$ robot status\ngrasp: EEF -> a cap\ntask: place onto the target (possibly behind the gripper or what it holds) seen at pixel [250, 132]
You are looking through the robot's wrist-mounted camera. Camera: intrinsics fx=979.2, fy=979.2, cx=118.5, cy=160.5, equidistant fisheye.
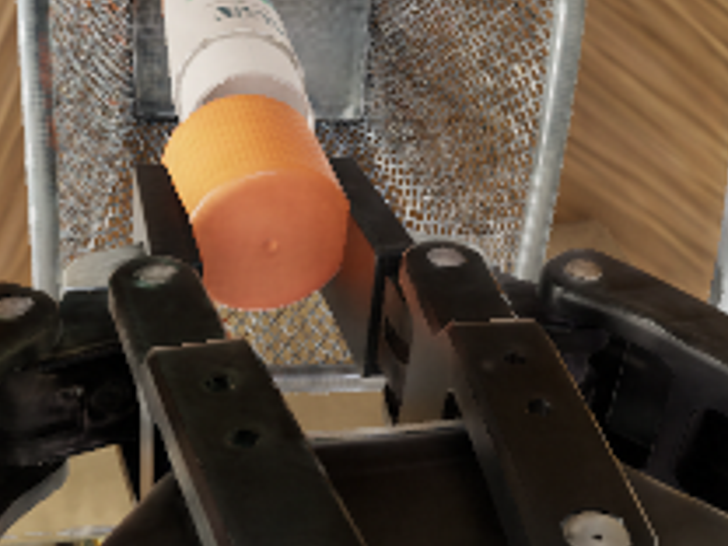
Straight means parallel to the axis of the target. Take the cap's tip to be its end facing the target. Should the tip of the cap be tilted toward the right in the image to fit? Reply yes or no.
yes
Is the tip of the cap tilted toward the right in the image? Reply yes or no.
no
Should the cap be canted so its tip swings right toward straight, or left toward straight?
Right
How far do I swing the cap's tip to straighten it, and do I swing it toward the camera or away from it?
5.9°, away from the camera
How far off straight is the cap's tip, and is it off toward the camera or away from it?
5.9°, toward the camera
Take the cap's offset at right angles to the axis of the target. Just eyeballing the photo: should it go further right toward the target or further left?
It should go further right.
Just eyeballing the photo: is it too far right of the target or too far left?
It's too far left.
